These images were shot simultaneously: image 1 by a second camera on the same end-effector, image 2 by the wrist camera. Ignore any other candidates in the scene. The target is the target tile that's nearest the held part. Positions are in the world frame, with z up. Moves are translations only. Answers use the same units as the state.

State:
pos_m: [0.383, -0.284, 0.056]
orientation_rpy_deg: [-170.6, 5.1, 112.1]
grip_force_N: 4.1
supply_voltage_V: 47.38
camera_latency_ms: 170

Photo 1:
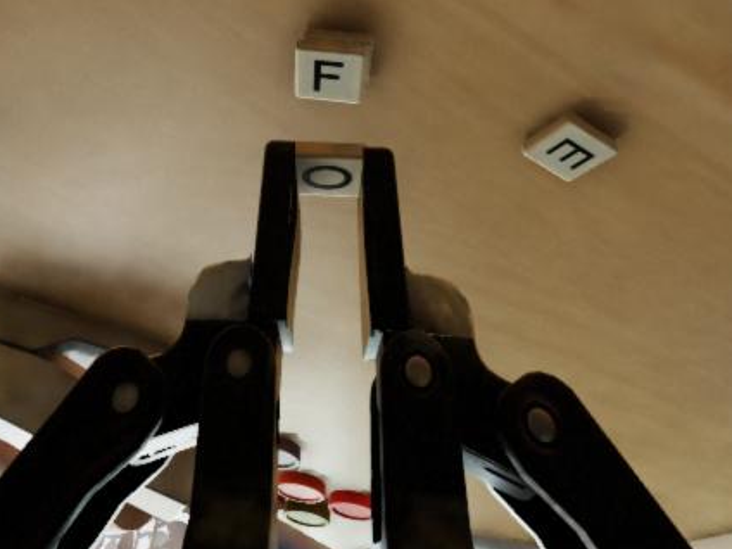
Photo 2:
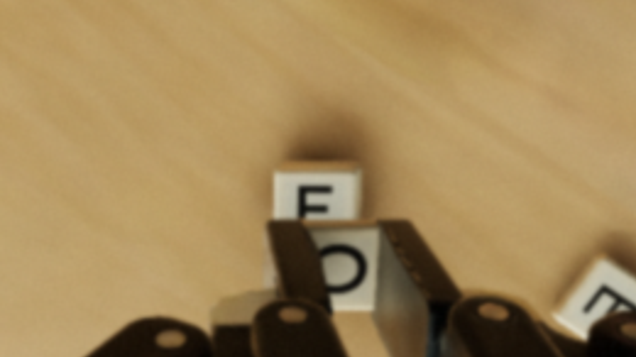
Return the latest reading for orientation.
[-170.6, 5.1, 112.1]
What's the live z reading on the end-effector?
0.056 m
